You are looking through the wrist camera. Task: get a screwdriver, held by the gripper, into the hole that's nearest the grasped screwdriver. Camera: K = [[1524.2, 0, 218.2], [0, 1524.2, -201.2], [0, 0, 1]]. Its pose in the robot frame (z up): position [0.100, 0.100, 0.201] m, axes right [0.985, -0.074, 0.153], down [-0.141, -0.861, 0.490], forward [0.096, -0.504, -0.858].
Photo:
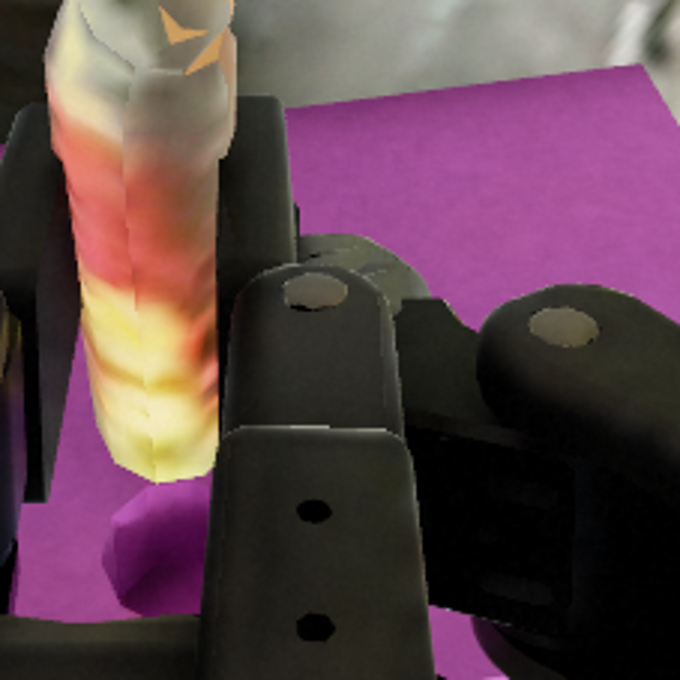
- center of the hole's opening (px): (178, 550)
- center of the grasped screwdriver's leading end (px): (170, 411)
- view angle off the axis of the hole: 33.9°
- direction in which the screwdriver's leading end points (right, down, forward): [0.04, 0.78, 0.62]
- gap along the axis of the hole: 24 mm
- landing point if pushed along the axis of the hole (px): (179, 534)

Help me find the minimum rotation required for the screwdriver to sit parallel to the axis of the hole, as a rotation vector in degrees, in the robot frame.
[-8, 0, -2]

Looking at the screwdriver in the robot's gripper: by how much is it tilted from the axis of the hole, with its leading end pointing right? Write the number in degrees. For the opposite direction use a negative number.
1.0

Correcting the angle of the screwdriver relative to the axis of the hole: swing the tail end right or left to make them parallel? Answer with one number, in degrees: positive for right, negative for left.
1.0

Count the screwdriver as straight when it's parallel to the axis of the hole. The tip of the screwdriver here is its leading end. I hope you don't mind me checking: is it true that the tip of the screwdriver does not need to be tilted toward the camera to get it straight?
No

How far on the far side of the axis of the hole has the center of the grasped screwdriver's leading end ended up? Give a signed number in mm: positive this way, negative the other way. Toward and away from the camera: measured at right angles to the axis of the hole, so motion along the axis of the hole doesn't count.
2

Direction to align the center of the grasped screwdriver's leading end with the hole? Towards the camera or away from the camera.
towards

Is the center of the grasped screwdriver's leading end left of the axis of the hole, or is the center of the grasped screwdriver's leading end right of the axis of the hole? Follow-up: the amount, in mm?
0 mm
